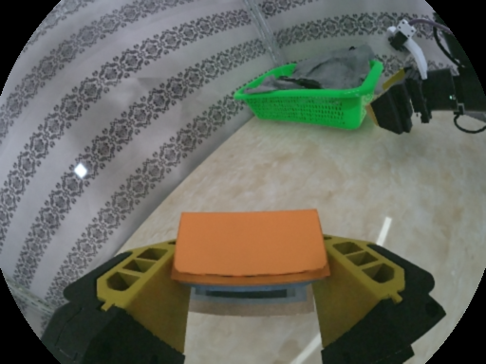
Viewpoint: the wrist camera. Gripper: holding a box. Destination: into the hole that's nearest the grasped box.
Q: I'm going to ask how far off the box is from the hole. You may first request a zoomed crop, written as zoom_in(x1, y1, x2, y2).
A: zoom_in(160, 164, 360, 364)
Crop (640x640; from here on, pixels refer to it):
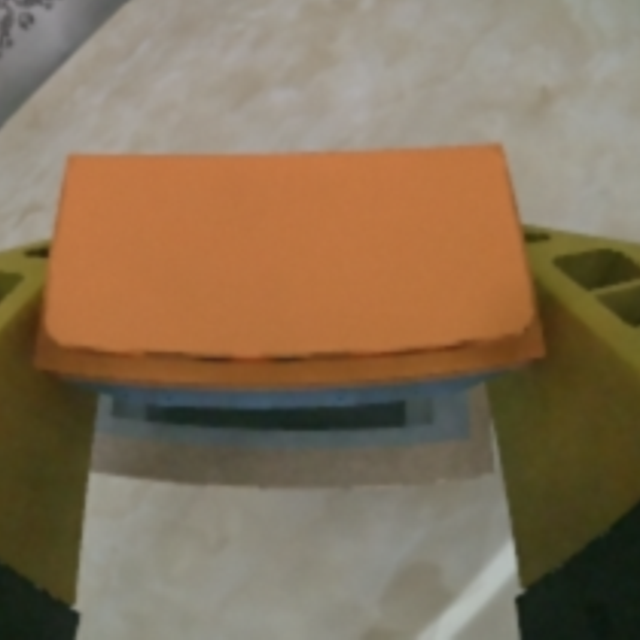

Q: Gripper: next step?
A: Turn the box 2° clockwise, as seen from its back end. Move the box 3.2 mm left and 2.3 mm down in the image. Then guide it straight in.

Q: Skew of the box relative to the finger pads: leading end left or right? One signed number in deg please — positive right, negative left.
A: 0
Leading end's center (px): (288, 332)
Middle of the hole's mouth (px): (273, 349)
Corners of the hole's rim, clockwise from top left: (128, 265), (424, 269), (434, 424), (110, 417)
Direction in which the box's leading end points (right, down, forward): [0.04, 0.63, 0.78]
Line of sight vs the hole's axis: 9°

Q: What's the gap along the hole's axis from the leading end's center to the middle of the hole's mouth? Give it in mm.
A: Unclear when looking along the axis: about 6 to 20 mm. A look from the side would settle it.
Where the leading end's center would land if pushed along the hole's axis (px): (288, 338)
